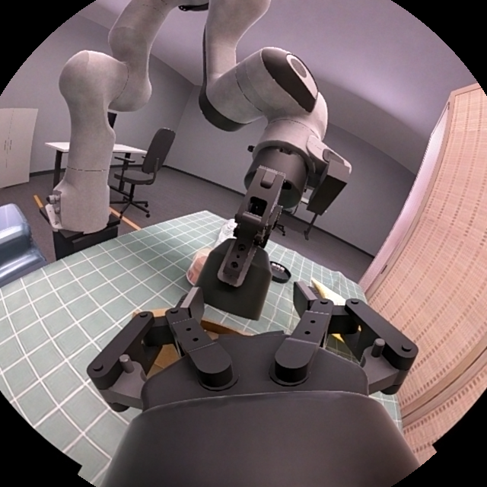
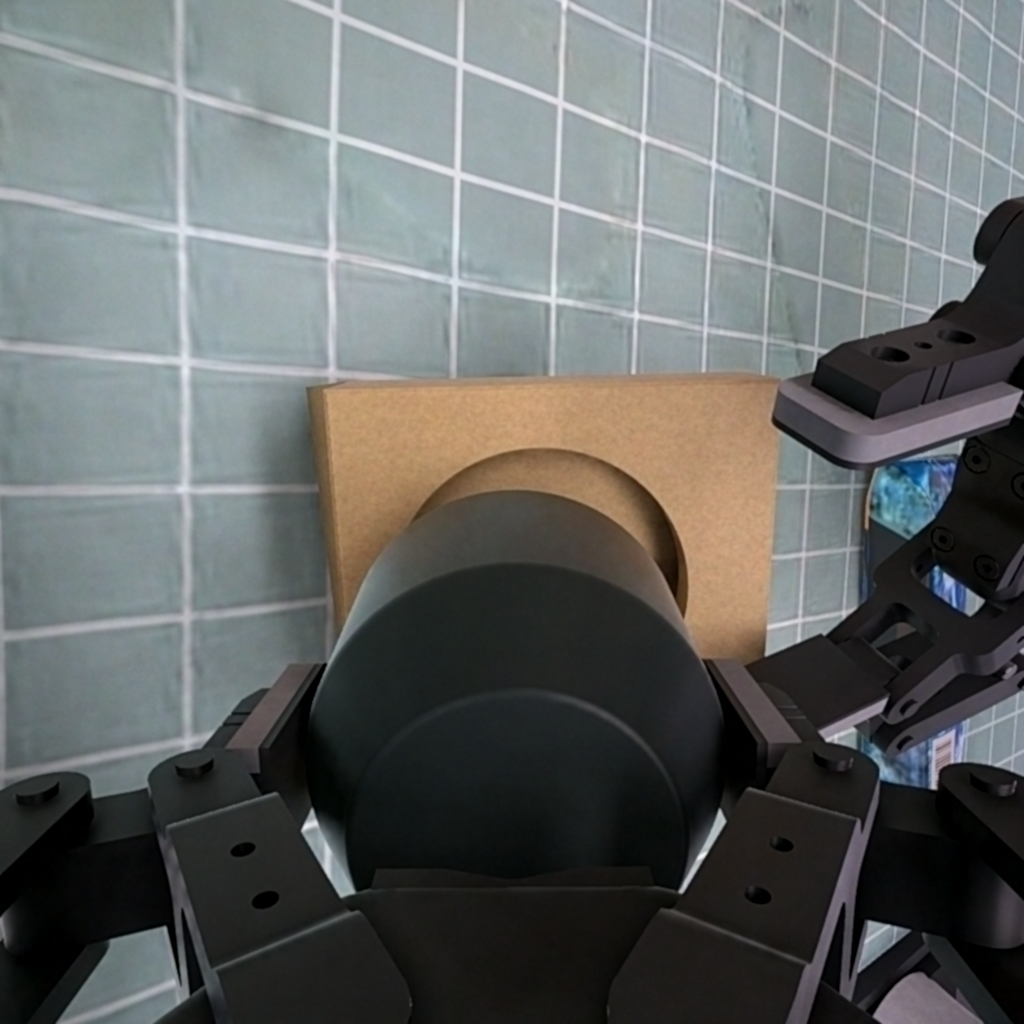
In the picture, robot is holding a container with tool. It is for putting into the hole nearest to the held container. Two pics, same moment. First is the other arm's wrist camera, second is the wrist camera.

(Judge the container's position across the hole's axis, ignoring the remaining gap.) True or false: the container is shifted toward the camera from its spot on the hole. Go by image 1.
False

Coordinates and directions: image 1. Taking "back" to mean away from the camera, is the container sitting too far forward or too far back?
too far back

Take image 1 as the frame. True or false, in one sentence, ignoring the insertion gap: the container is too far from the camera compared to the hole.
True, it is too far from the camera.

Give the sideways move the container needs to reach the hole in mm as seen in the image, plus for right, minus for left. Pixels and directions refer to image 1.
+4.2 mm

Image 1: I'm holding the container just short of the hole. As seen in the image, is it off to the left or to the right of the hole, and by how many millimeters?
To the left, 4.2 mm
